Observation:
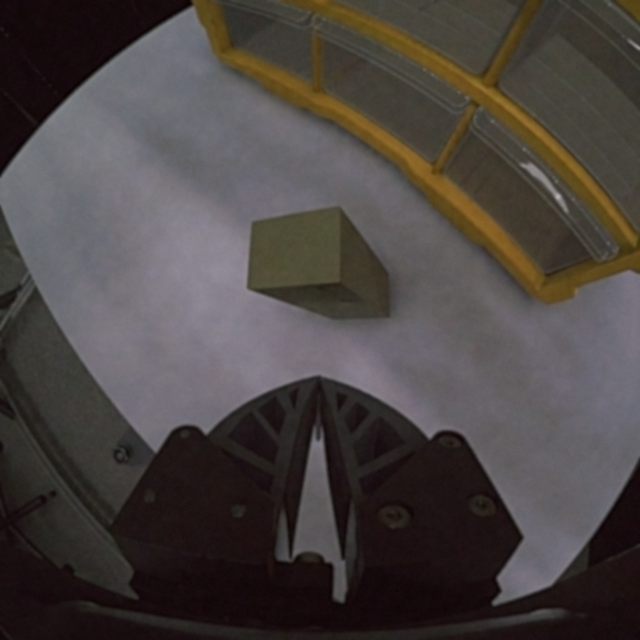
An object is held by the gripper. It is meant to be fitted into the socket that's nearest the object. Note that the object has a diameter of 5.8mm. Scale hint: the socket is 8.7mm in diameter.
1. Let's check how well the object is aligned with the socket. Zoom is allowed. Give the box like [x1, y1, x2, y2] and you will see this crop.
[160, 210, 440, 490]
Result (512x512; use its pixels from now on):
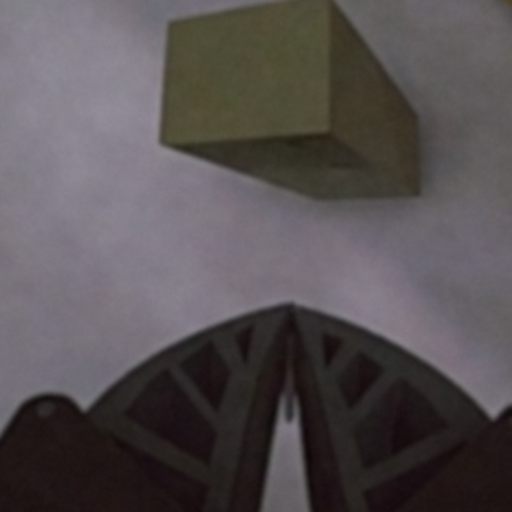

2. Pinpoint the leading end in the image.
x=291, y=307

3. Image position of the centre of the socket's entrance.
x=306, y=143

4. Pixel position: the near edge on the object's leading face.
x=291, y=308

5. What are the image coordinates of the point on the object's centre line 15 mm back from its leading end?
x=290, y=379

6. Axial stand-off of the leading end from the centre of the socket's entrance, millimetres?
34.9 mm

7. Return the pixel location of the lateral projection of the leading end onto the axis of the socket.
x=303, y=307

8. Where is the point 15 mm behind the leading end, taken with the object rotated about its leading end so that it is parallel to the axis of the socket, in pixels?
x=290, y=378

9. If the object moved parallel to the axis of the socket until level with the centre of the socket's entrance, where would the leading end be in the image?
x=294, y=141

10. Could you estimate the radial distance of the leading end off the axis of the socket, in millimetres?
3.5 mm
